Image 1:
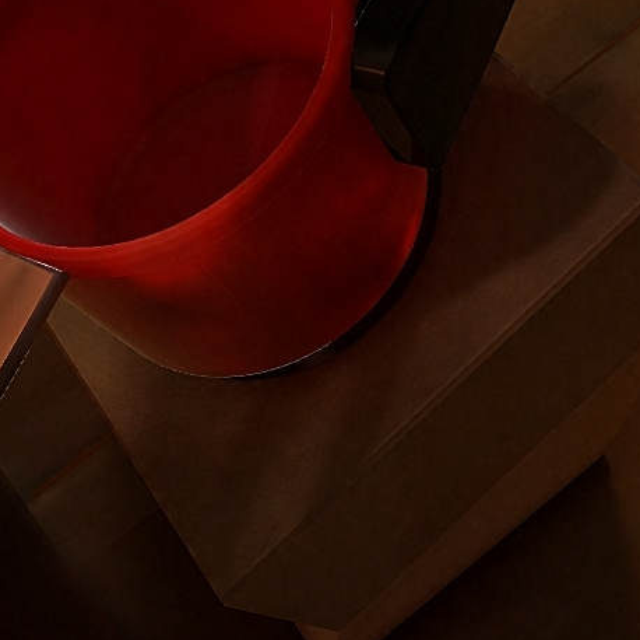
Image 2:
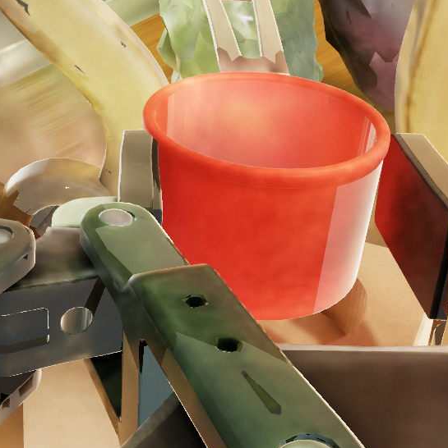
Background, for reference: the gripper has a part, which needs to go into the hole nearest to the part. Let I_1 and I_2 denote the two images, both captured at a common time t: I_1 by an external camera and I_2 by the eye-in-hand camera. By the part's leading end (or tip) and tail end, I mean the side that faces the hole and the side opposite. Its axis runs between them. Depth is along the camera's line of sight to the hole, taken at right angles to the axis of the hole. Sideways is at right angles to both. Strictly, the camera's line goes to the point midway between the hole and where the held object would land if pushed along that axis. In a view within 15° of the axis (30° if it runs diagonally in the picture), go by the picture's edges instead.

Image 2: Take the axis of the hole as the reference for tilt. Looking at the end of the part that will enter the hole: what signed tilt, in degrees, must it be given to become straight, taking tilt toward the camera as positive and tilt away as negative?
6°
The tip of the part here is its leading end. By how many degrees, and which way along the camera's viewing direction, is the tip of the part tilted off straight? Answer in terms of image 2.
6° away from the camera
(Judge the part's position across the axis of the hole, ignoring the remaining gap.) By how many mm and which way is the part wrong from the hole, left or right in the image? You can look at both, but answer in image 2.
2 mm left
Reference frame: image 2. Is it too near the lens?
No
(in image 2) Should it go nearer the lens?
Yes
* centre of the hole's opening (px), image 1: [269, 202]
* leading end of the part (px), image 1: [253, 205]
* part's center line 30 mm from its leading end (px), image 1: [153, 83]
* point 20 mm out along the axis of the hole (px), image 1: [202, 141]
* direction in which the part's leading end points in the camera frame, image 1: [0.30, 0.50, 0.81]
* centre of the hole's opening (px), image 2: [256, 284]
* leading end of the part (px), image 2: [248, 255]
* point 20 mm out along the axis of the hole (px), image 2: [265, 206]
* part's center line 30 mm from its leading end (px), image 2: [262, 138]
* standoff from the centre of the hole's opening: 6 mm
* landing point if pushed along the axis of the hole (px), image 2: [246, 278]
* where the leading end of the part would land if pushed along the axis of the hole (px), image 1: [273, 223]
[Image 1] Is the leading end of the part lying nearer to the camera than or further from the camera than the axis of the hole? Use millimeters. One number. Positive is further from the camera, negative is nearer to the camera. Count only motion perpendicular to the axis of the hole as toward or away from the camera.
-3
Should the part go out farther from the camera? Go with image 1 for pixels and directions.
Yes
